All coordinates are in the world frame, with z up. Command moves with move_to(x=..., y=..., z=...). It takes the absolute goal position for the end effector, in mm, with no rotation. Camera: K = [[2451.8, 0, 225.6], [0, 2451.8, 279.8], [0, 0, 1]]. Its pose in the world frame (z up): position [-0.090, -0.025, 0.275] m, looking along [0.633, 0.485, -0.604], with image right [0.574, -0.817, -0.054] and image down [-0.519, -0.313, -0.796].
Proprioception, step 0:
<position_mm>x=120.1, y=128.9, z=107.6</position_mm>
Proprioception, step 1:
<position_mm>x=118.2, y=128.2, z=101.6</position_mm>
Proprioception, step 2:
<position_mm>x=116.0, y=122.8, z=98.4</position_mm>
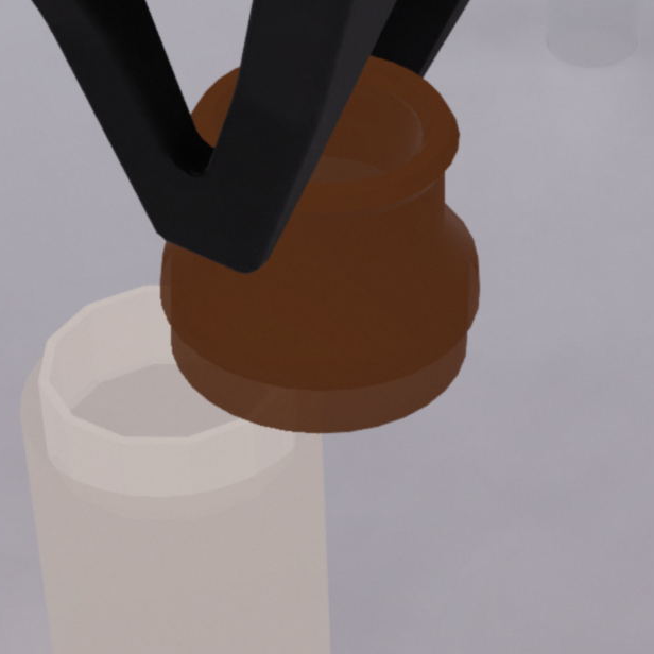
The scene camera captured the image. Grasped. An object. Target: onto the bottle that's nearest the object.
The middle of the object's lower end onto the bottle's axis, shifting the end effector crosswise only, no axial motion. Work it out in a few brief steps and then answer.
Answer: Now at x=116.0, y=122.8, z=98.4
Move by x=-5.9, y=21.0, z=0.0
x: 116.0 - 5.9 = 110.1
y: 122.8 + 21.0 = 143.8
z: 98.4 + 0.0 = 98.4
=> move_to(x=110.1, y=143.8, z=98.4)

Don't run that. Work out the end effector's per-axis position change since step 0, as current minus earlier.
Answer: x=-4.1, y=-6.1, z=-9.2

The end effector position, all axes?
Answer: x=116.0, y=122.8, z=98.4
